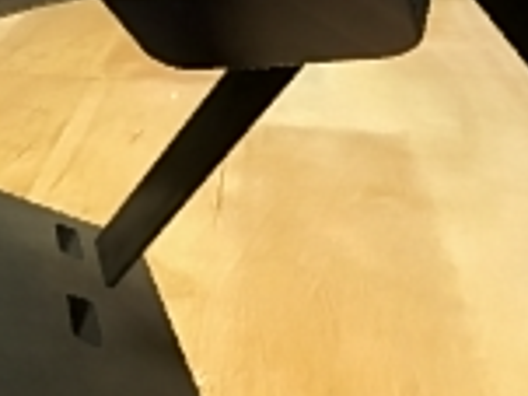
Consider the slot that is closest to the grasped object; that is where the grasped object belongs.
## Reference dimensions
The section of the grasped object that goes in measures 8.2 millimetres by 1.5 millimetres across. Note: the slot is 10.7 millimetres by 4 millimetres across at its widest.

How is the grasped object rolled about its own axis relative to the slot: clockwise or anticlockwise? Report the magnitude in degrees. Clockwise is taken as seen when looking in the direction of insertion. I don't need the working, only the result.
Anticlockwise, 12°
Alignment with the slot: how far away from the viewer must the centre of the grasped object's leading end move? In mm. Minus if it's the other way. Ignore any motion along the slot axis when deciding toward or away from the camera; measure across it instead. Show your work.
Leading end at [100, 266], slot at [84, 319]
Gap along the axis ≈ 7.3 mm
Pushed straight in, it lands at [75, 316]
Its miss has a component of 1.4 px toward the viewer
Scale that way ≈ 3.8 px/mm
Offset = 1.4 / 3.8 = 0.4 mm
=> 0.4
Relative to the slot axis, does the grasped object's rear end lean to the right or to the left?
Right
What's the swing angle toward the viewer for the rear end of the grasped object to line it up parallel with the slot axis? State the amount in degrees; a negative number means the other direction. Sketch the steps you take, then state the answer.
If it were straight, the grasped object would be seen about 68° from end-on
It's seen about 58° from end-on
Its rear end leans 68 - 58 = 10° toward the viewer, so its leading end points away from the viewer
=> -10
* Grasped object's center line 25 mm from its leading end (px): [241, 87]
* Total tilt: 14°
